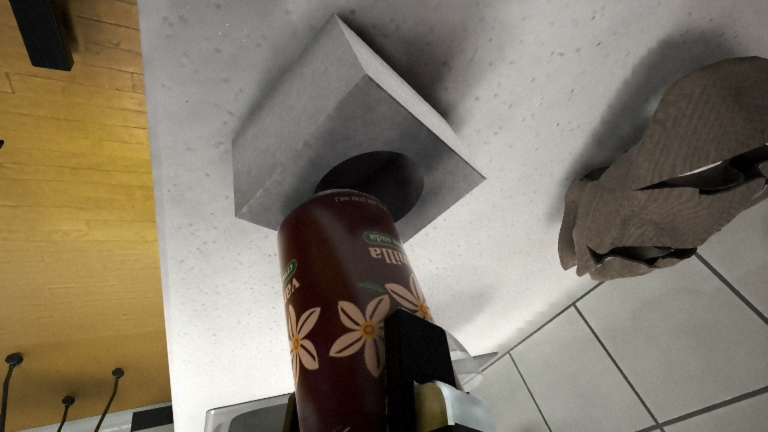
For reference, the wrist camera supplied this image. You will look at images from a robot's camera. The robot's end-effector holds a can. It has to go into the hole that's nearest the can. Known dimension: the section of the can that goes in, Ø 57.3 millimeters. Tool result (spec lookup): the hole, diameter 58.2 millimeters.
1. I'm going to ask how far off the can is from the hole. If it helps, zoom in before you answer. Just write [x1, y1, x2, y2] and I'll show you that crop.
[150, 52, 530, 432]
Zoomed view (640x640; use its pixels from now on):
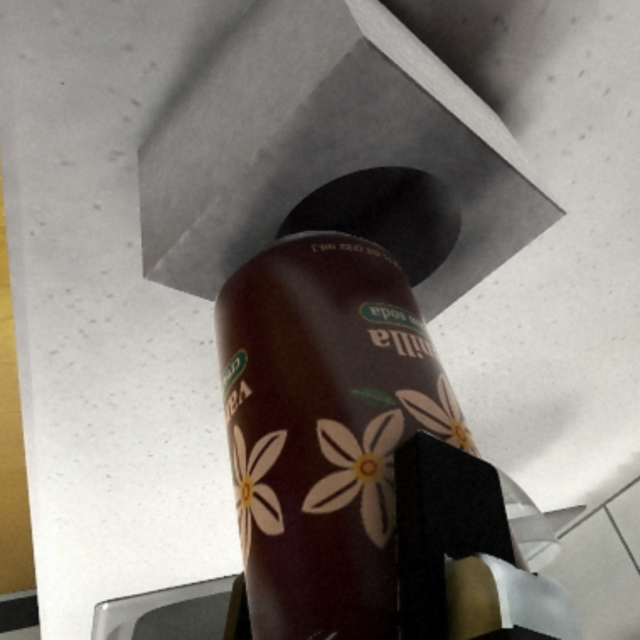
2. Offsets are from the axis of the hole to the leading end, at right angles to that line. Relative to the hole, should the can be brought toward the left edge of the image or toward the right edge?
It should be brought toward the right edge.
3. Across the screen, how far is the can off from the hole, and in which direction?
22 mm to the left
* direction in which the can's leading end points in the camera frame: [-0.29, -0.73, 0.62]
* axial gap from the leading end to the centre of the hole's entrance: 1 mm
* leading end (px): [307, 285]
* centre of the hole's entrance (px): [370, 245]
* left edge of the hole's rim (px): [275, 275]
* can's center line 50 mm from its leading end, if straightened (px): [348, 433]
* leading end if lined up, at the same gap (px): [371, 248]
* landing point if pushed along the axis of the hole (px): [306, 282]
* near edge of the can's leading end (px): [286, 233]
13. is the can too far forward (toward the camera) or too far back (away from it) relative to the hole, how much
too far back, 7 mm
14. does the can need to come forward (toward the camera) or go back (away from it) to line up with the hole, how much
forward, 7 mm
